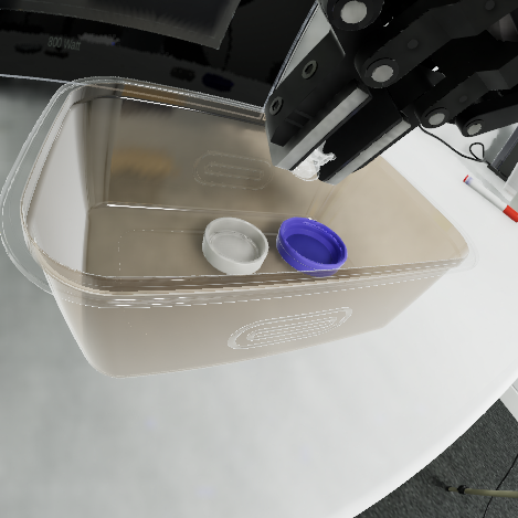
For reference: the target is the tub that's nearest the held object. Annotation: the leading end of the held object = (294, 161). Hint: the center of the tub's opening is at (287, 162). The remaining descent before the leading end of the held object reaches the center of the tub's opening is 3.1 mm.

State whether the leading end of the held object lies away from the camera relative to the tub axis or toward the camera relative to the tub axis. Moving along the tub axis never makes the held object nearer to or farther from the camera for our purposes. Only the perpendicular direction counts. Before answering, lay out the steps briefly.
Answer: Bottom at (294, 161), tub at (287, 162)
Gap along the axis ≈ 3.1 mm
Pushed straight in, it lands at (291, 169)
Its miss has a component of 4.5 px toward the camera
Scale that way ≈ 1.09 px/mm
Offset = 4.5 / 1.09 = 4.1 mm
Answer: Toward

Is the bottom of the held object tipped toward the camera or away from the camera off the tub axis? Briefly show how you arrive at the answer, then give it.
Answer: Bottom at (294, 161)
10 mm back along its center line: (313, 142)
If it were straight, that would be at (306, 136)
The difference has a component of 0.6 px toward the camera
At about 0.88 px/mm, that's 0.6 / 0.88 = 0.7 mm
Its top leans asin(0.7 / 10) = 4° that way, so its bottom points away from the camera
Answer: Away

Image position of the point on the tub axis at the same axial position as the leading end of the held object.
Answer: (291, 155)
